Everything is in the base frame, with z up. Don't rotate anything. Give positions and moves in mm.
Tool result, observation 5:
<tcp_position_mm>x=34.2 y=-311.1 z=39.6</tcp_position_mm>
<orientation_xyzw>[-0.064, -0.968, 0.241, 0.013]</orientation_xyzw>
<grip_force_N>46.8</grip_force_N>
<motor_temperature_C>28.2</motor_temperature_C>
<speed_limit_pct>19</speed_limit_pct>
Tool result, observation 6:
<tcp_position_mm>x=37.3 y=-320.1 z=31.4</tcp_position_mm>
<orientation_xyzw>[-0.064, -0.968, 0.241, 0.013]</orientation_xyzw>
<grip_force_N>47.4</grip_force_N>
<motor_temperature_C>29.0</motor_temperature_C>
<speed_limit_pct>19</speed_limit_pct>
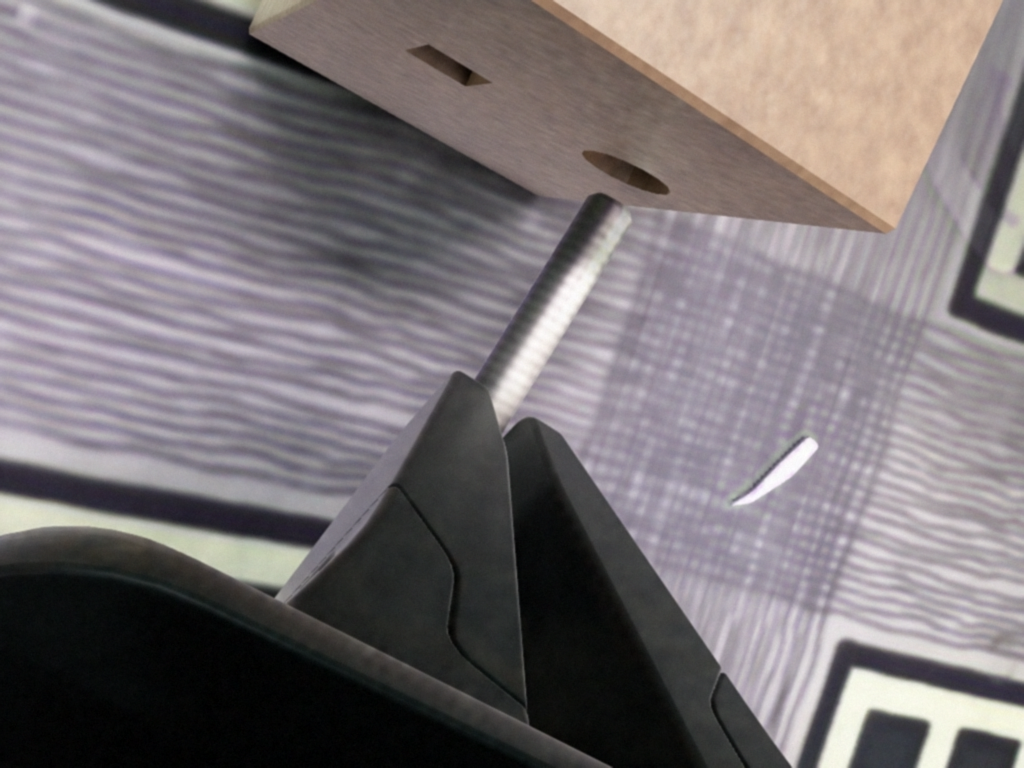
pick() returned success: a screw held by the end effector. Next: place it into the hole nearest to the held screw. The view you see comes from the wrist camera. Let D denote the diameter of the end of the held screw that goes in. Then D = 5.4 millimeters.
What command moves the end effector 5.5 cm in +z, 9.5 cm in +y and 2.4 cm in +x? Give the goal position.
x=61.3 y=-225.1 z=86.4

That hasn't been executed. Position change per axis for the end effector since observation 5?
x=3.1 y=-9.0 z=-8.2

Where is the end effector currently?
x=37.3 y=-320.1 z=31.4
